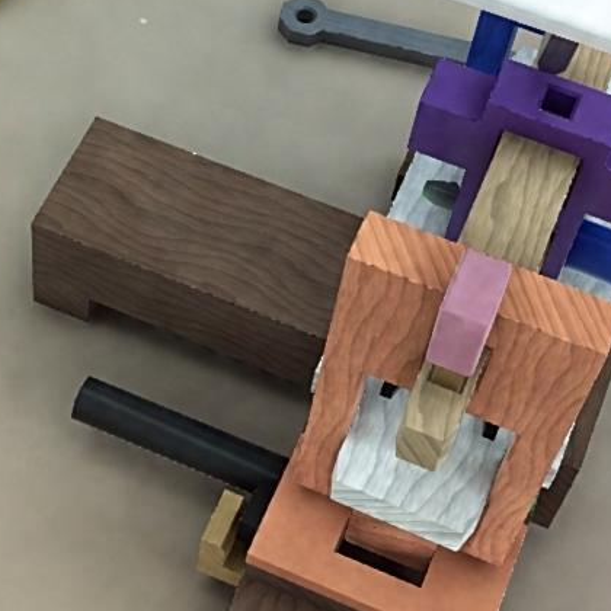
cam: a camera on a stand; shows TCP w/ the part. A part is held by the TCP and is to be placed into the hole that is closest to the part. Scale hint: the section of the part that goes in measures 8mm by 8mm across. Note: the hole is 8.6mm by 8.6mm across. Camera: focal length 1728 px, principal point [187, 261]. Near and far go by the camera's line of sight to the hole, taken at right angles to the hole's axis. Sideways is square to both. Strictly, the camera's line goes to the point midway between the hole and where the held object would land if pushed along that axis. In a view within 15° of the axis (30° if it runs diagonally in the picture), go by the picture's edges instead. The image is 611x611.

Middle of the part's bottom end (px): [548, 65]
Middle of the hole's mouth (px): [558, 101]
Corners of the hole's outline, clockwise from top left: [547, 83], [579, 95], [570, 119], [537, 107]
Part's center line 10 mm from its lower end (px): [558, 46]
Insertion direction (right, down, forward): [-0.06, 0.56, 0.82]
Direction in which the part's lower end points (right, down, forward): [-0.08, 0.43, 0.90]
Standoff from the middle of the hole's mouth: 3.6 mm
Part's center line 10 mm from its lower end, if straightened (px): [557, 41]
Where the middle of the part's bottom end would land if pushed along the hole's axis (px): [545, 74]
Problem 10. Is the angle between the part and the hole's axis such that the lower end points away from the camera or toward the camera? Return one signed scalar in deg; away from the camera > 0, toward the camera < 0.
8
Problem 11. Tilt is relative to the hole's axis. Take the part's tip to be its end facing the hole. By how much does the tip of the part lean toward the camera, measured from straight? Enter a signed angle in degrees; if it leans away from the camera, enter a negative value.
-8°
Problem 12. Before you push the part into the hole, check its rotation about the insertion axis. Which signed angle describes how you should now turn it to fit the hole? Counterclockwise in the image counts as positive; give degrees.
-11°
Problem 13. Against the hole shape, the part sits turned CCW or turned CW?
CCW
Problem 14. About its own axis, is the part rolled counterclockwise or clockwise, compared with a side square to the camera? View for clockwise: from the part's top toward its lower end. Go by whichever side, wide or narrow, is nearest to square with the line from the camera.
Counterclockwise
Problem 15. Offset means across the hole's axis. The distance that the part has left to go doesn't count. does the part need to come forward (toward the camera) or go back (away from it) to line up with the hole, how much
forward, 8.0 mm
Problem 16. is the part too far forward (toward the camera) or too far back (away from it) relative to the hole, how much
too far back, 8.0 mm
